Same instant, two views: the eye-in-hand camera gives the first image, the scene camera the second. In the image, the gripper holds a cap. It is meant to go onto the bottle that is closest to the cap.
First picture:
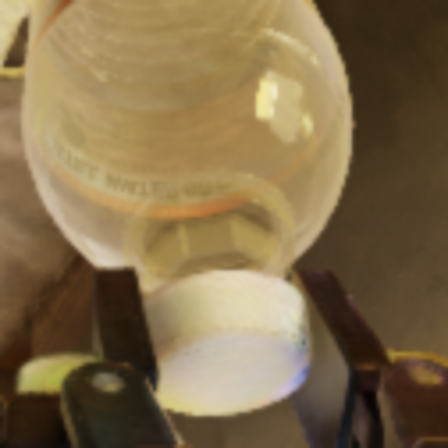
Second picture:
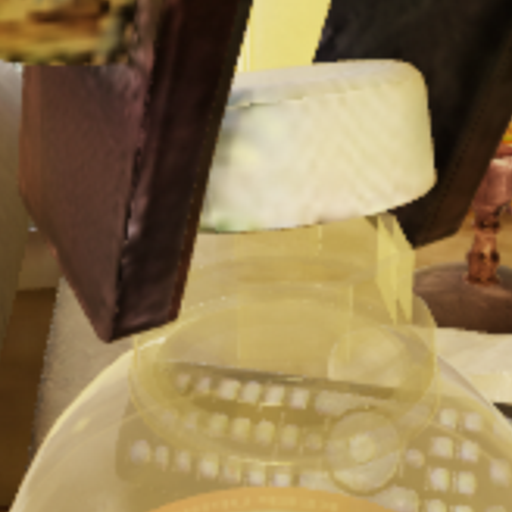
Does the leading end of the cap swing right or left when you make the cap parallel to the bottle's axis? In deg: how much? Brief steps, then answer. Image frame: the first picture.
Leading end at [218, 319]
10 mm back along its center line: [224, 373]
If it were straight, that would be at [226, 366]
The difference has a component of 2.7 px left
At about 6.36 px/mm, that's 2.7 / 6.36 = 0.4 mm
Its back end leans asin(0.4 / 10) = 2° that way, so its leading end points right
Answer: 2 degrees left
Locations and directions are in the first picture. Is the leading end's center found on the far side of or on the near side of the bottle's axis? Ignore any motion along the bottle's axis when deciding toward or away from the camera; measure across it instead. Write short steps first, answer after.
The first picture: leading end at [218, 319], bottle at [218, 296]
The second picture: leading end at [275, 193], bottle at [284, 235]
Let g be the gap along the axis, d the offset away from the first picture's camera, and s the offset to the right in the first picture
s ≈ -0.6 mm
In the first picture it looks 3.7 mm out along the axis: 0.73 g + 0.68 d = 3.7
In the second picture it looks -0.9 mm across the axis (right is positive): -0.77 d - 0.64 s = -0.9
Solving: g = 3.5 mm, d = 1.7 mm
Answer: far side
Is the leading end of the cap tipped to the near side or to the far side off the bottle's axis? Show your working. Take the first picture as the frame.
Leading end at [218, 319]
10 mm back along its center line: [224, 373]
If it were straight, that would be at [226, 366]
The difference has a component of 7.2 px to the far side
At about 3.99 px/mm, that's 7.2 / 3.99 = 1.8 mm
Its back end leans asin(1.8 / 10) = 10° that way, so its leading end points to the near side
Answer: near side
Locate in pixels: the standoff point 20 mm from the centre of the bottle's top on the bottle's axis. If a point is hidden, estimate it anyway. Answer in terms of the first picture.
[234, 392]
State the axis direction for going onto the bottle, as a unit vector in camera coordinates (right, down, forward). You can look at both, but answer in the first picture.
[-0.02, -0.70, 0.71]
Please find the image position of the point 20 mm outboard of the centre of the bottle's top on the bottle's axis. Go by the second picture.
[286, 20]
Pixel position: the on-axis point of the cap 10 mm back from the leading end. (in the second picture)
[264, 87]
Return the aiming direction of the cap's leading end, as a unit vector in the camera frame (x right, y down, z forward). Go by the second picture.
[0.12, 0.98, 0.16]
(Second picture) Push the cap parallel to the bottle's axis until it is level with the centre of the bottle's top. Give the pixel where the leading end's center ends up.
[275, 229]
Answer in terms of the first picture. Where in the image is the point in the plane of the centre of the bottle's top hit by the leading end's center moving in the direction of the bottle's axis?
[216, 303]
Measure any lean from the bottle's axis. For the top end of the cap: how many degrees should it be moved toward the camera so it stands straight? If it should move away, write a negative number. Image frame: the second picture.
+9°
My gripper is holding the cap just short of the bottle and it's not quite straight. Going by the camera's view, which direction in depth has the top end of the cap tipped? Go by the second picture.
Away from the camera
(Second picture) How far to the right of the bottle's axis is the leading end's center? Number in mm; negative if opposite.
-0.8
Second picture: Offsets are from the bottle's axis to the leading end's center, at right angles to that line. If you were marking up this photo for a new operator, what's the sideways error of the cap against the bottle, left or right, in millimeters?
Left, 0.8 mm
